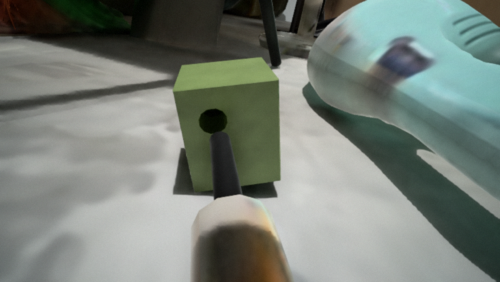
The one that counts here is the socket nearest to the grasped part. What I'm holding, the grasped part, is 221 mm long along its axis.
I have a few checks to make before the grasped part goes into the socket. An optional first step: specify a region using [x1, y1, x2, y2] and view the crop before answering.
[160, 90, 260, 190]
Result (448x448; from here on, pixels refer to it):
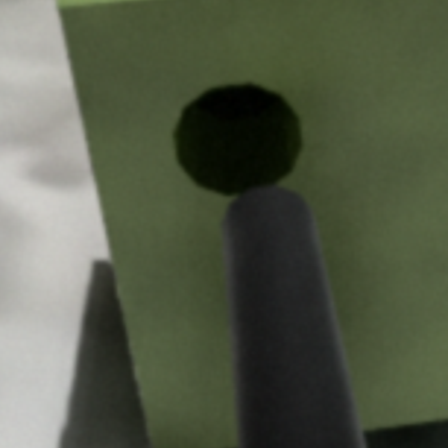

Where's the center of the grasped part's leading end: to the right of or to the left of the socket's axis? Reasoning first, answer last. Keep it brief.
Leading end at (268, 220), socket at (238, 140)
Gap along the axis ≈ 6.3 mm
Pushed straight in, it lands at (265, 183)
Its miss has a component of 24.7 px right
Scale that way ≈ 12.94 px/mm
Offset = 24.7 / 12.94 = 1.9 mm
Answer: Right

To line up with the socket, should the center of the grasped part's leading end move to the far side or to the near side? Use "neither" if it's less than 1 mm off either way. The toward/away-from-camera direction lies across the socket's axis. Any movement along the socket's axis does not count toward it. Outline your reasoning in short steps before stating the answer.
Leading end at (268, 220), socket at (238, 140)
Gap along the axis ≈ 6.3 mm
Pushed straight in, it lands at (265, 183)
Its miss has a component of 43.7 px to the far side
Scale that way ≈ 11.64 px/mm
Offset = 43.7 / 11.64 = 3.8 mm
Answer: Near side

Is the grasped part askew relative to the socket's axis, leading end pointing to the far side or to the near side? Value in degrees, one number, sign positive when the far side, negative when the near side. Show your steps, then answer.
If it were straight, the grasped part would be seen about 28° from end-on
It's seen about 28° from end-on
Its tail end leans 28 - 28 = 0°
Answer: 0
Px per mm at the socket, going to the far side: 11.9
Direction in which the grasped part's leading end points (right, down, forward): [-0.12, -0.47, 0.87]
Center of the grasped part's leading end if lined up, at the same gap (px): (239, 176)
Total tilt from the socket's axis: 1°
